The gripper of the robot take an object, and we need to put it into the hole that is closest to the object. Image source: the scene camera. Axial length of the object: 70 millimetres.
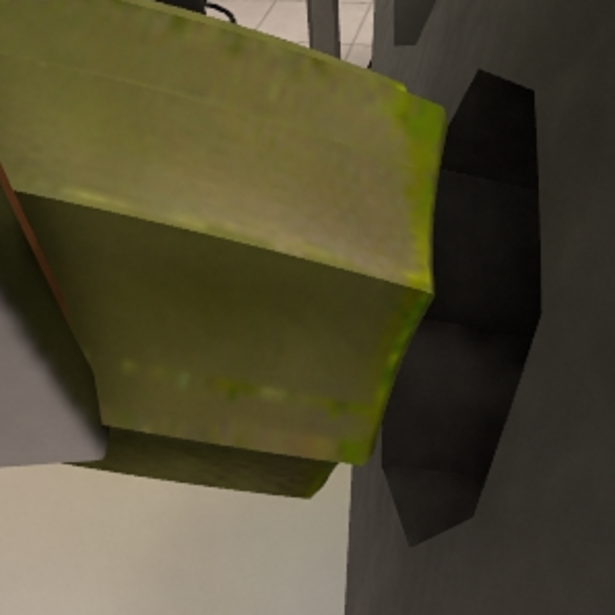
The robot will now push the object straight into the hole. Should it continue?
Not yet. Tilt the object's tail end 4.9° toward the bottom of the picture and 4.6° further from the camera, pivoting on its leading end. Then guide it straight in.
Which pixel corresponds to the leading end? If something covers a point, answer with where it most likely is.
(365, 288)
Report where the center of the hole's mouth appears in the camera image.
(443, 302)
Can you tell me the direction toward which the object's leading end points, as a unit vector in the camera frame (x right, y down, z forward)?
[0.94, 0.20, 0.29]
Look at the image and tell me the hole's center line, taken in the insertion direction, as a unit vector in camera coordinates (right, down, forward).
[0.97, 0.13, 0.20]
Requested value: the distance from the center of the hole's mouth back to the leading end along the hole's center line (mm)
7.7 mm
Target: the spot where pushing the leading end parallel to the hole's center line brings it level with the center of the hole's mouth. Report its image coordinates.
(444, 301)
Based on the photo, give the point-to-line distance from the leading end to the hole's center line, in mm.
0.1 mm
